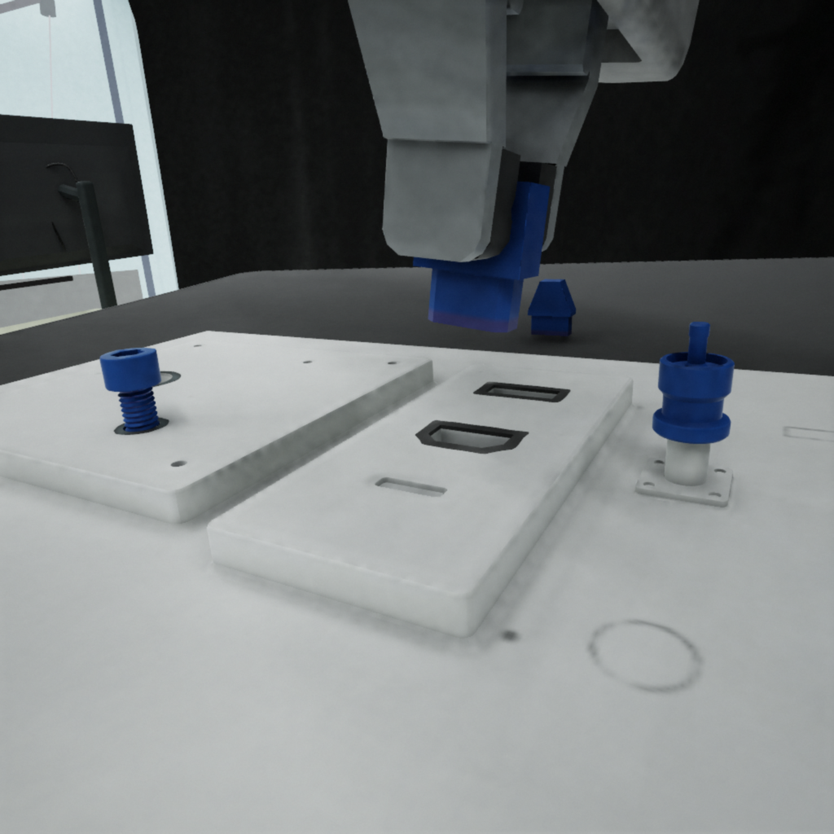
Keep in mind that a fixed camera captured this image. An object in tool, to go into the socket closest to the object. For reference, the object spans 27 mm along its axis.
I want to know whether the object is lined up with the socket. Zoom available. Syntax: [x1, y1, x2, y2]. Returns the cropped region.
[250, 210, 640, 600]
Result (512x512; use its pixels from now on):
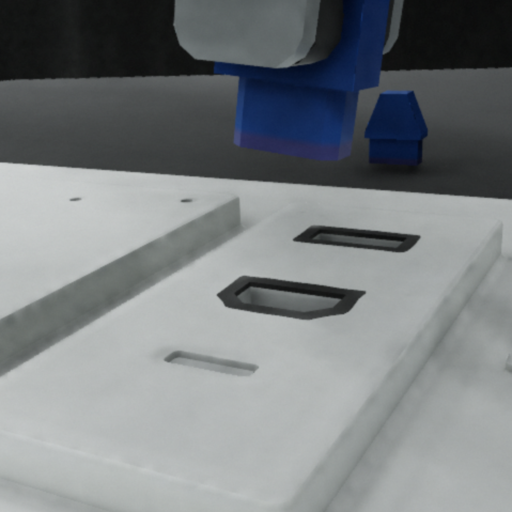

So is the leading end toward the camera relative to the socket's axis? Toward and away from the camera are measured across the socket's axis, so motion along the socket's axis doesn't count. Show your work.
Leading end at [288, 150], socket at [285, 297]
Gap along the axis ≈ 27.2 mm
Pushed straight in, it lands at [292, 317]
Its miss has a component of 20.5 px toward the camera
Scale that way ≈ 2.21 px/mm
Offset = 20.5 / 2.21 = 9.3 mm
Answer: Yes

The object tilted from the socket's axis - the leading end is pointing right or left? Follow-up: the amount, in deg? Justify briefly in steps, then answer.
Leading end at [288, 150]
10 mm back along its center line: [296, 82]
If it were straight, that would be at [287, 82]
The difference has a component of 8.6 px right
At about 6.85 px/mm, that's 8.6 / 6.85 = 1.3 mm
Its upper end leans asin(1.3 / 10) = 7° that way, so its leading end points left
Answer: Left, 7°
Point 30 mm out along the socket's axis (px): [281, 122]
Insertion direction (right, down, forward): [0.05, 0.94, 0.32]
